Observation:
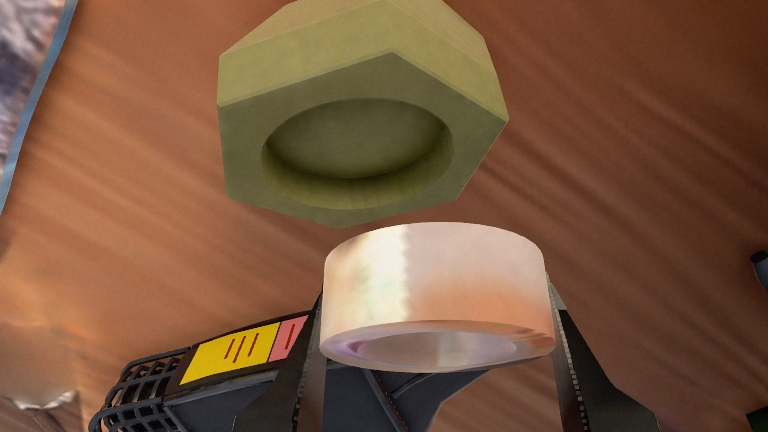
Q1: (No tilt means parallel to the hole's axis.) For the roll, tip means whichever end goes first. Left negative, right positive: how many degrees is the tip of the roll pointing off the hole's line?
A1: 7°
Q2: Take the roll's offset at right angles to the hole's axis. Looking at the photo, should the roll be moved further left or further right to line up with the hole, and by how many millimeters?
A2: Further left, 14.3 mm
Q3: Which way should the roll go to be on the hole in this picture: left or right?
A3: left
